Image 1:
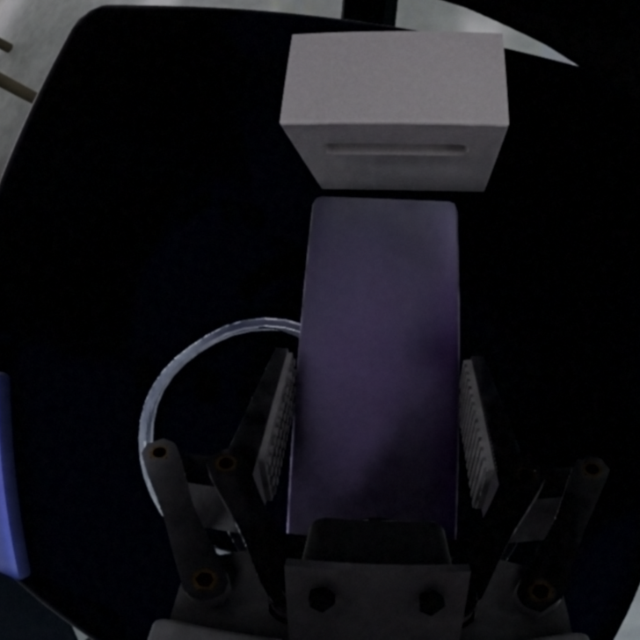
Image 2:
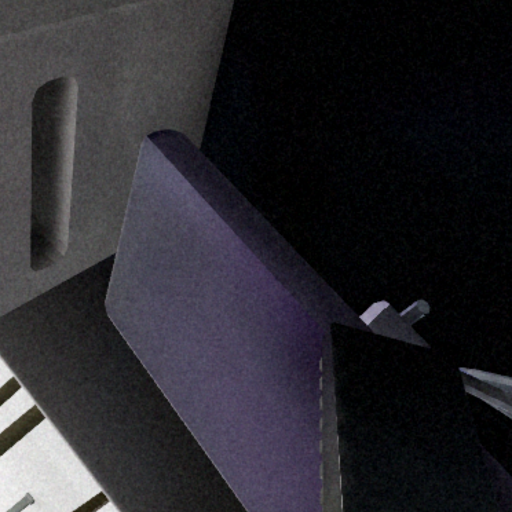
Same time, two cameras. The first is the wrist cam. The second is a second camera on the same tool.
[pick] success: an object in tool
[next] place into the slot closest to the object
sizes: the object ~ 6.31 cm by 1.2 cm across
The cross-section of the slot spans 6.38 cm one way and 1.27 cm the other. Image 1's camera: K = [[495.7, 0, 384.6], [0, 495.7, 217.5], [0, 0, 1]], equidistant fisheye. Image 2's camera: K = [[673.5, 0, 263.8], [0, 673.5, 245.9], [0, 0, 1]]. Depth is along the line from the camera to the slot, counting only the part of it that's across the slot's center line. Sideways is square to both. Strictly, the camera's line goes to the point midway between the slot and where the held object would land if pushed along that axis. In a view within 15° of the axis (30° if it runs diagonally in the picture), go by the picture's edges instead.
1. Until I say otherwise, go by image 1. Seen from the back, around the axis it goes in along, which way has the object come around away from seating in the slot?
Clockwise
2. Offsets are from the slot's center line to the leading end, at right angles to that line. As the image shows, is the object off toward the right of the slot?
No
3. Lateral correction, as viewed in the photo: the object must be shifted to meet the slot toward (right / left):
Right
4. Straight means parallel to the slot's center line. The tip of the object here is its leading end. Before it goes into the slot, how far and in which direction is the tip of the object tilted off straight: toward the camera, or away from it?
11.1° away from the camera
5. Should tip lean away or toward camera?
toward
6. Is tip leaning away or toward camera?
away
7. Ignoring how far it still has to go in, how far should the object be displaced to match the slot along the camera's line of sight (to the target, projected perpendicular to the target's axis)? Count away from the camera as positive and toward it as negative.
-11 mm
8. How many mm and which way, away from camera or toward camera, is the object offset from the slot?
11 mm away from the camera.
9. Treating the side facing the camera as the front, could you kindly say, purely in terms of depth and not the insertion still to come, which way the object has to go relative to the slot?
Toward the front
